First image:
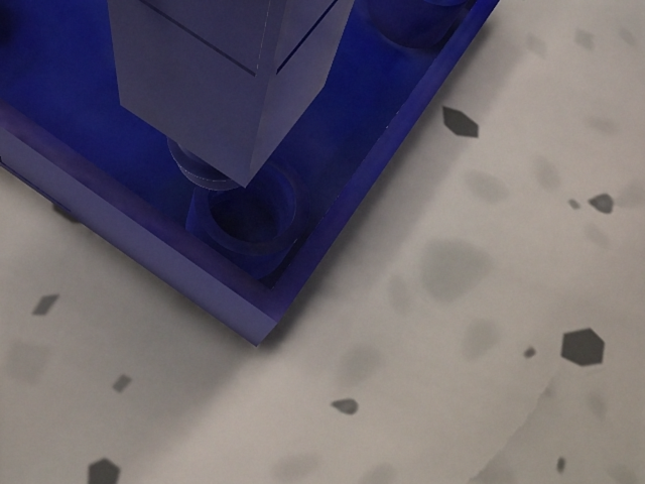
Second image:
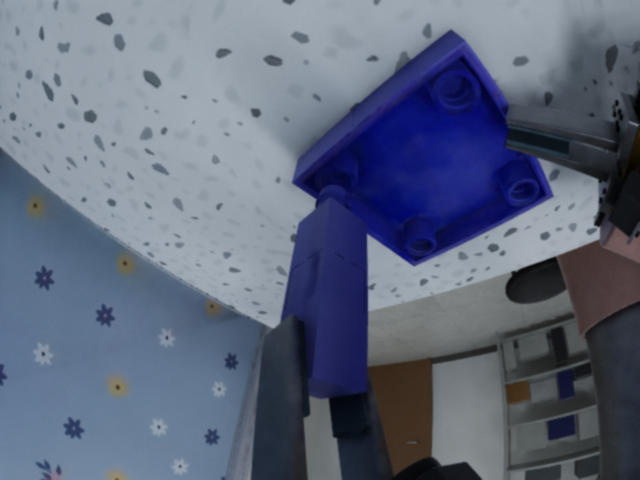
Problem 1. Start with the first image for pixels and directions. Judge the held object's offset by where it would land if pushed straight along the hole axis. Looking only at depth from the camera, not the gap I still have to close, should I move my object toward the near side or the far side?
Toward the far side.

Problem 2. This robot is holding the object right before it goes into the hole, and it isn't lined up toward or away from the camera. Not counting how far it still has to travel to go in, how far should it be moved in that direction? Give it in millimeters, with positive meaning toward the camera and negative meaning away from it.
-5.2 mm

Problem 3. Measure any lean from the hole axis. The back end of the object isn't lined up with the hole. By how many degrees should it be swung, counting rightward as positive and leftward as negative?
+4.3°

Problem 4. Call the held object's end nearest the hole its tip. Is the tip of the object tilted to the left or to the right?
The tip is tilted to the right.

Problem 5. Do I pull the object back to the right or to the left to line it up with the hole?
right

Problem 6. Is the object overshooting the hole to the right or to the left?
left

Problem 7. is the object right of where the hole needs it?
no
